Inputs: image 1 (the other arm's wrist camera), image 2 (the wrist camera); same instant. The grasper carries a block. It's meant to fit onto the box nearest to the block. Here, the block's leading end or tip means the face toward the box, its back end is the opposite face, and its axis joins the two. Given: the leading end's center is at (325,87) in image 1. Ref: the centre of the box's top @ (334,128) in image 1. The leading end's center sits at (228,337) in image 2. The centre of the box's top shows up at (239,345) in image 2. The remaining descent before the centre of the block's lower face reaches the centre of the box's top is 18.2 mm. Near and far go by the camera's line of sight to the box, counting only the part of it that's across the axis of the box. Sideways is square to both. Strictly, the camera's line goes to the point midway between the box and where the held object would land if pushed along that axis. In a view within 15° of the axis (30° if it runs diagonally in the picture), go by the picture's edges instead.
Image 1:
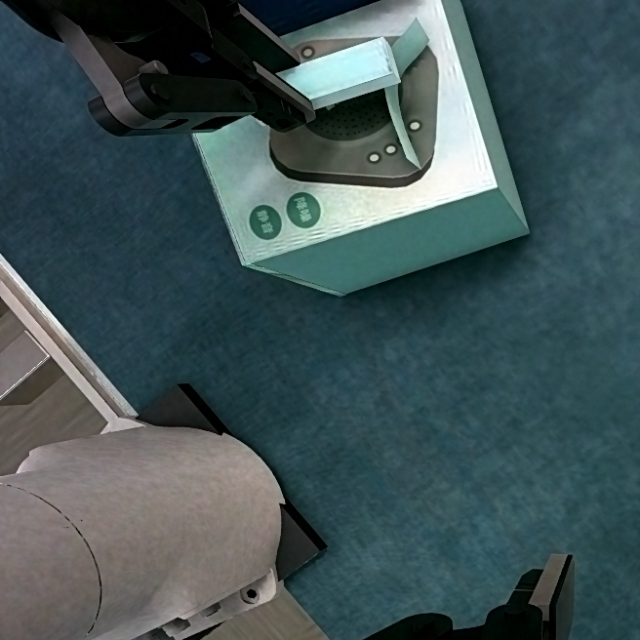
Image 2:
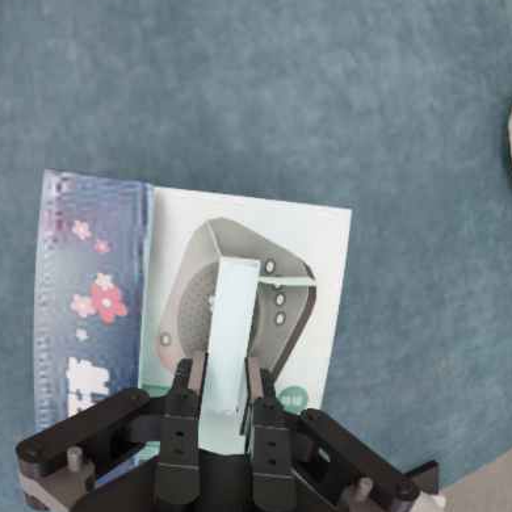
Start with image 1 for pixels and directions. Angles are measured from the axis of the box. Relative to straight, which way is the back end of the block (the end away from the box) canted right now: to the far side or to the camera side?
Far side
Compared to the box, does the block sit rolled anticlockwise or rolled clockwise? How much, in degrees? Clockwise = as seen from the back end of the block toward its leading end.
clockwise, 1 degree
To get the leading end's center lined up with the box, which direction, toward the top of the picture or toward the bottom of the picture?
down
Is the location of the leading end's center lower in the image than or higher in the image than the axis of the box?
higher
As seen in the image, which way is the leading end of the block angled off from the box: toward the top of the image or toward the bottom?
bottom
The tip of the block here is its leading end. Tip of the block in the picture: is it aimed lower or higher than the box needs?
lower
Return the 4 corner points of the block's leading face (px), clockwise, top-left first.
(252,92), (391,46), (401,82), (262,127)
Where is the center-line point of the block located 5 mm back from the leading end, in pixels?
(319,81)
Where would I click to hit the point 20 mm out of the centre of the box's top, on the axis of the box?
(312,110)
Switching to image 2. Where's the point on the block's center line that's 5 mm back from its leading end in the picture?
(228,340)
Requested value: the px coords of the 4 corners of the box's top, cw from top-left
(152,184), (352,209), (308,465), (129,460)
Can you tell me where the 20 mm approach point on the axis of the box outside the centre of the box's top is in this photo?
(245,358)
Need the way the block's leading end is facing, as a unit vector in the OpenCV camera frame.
[0.00, -0.02, 1.00]
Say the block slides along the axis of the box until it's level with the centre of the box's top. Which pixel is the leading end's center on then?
(224,326)
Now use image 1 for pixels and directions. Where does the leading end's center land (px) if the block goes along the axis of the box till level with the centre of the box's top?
(344,105)
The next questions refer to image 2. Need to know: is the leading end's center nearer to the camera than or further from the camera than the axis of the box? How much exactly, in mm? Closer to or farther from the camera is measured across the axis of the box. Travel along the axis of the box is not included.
nearer, 13.3 mm
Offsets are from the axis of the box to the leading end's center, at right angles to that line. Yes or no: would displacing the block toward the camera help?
No
